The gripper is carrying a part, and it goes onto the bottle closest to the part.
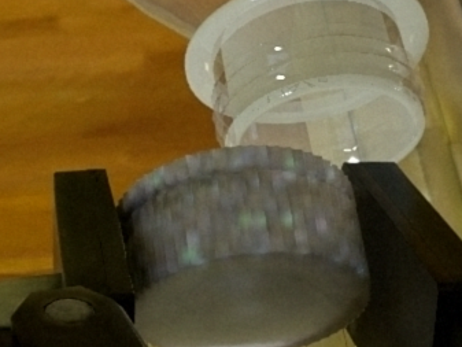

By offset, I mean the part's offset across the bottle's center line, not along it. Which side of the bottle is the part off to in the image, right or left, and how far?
Left, 13.1 mm
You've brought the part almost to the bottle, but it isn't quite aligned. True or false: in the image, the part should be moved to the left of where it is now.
False
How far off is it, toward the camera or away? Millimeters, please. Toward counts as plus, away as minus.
-2.0 mm
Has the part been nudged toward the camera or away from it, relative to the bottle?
Away from it
